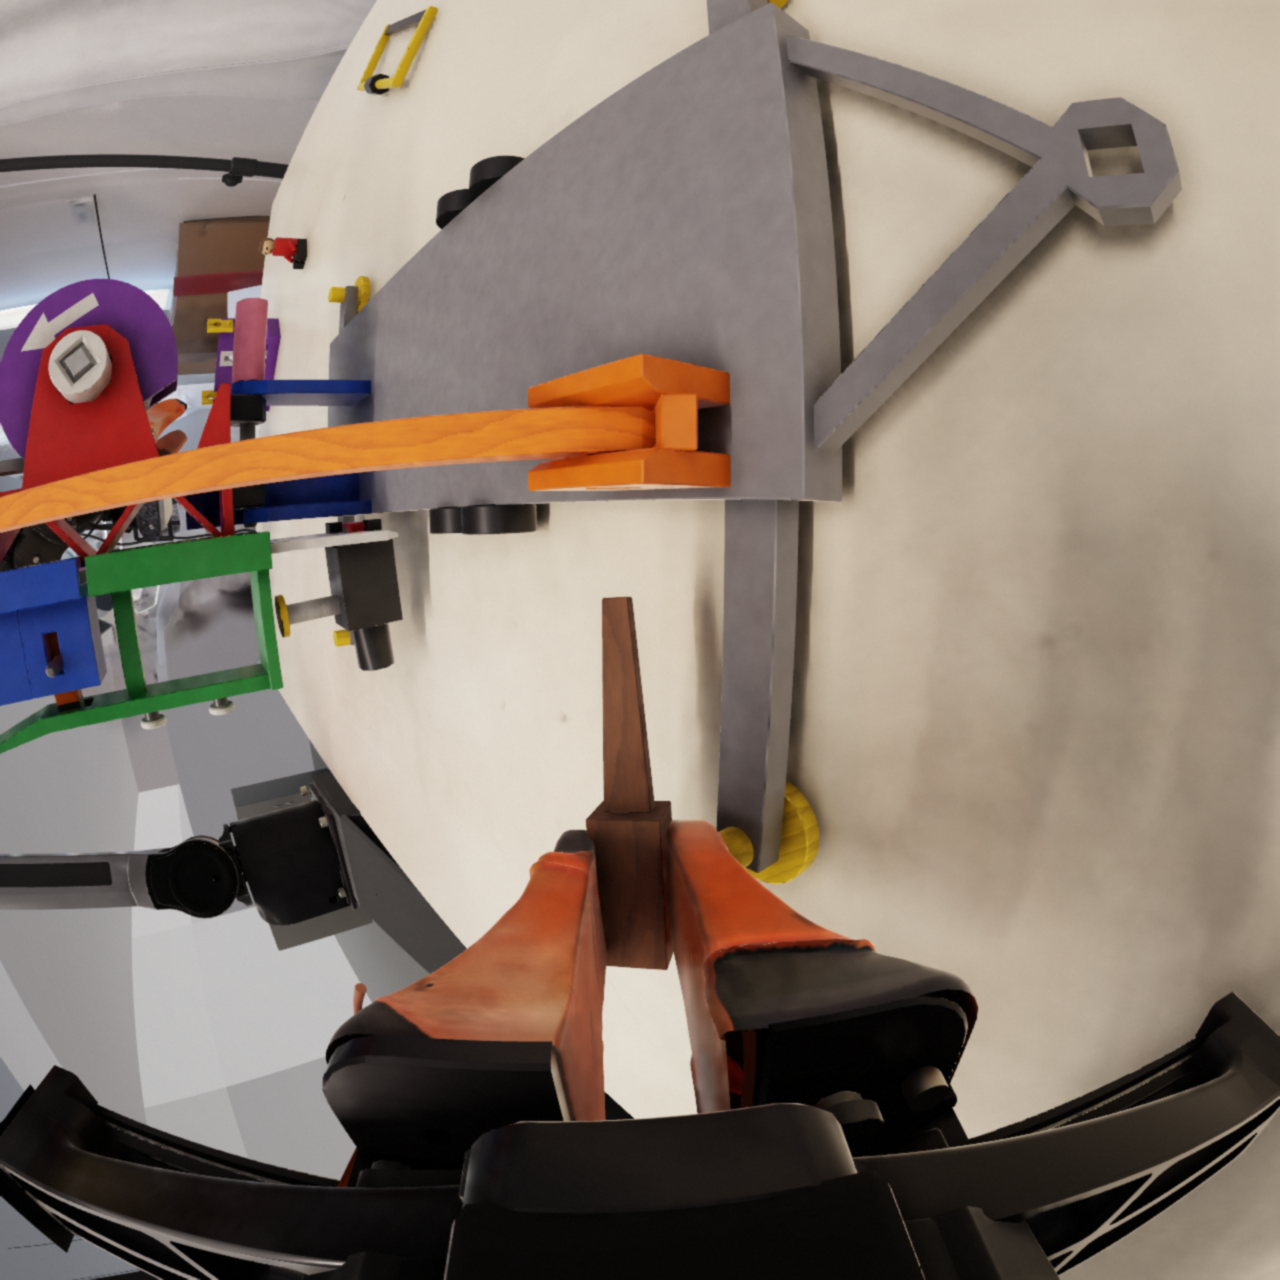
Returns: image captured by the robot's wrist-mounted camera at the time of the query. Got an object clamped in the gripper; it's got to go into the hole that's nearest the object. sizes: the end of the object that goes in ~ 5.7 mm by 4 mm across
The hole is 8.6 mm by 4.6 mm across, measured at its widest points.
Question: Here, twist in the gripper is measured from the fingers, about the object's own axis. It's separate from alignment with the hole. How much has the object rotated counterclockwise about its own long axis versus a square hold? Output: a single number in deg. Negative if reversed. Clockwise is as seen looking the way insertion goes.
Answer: 15

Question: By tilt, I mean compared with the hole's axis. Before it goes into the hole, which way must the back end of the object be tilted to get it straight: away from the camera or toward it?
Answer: The back end must be tilted 10° away from the camera.

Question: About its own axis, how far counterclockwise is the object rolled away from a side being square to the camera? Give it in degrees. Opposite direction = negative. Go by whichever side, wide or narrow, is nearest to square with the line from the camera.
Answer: 14

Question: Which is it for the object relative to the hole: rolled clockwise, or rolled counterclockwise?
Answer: counterclockwise

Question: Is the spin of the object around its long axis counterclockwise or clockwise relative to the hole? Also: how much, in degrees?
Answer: 15° counterclockwise

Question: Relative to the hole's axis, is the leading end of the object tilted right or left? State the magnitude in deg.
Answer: 1° left

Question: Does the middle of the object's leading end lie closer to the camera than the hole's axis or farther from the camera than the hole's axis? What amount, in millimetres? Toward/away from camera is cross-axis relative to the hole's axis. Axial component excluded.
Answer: Unclear from this view: somewhere between 15.0 mm closer and 9.0 mm farther. I'd look again from closer, or from another side.

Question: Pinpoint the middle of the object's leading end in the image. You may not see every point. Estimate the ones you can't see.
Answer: [617, 597]

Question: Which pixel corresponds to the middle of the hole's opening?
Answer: [612, 487]

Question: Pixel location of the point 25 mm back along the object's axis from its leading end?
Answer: [624, 732]

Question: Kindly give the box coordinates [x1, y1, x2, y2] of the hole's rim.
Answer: [587, 486, 638, 488]

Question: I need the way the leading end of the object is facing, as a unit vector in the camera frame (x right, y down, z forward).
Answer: [-0.05, -1.00, -0.04]

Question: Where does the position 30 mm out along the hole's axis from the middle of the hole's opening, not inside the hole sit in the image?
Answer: [618, 651]

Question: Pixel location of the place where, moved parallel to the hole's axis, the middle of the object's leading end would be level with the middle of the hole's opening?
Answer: [613, 487]
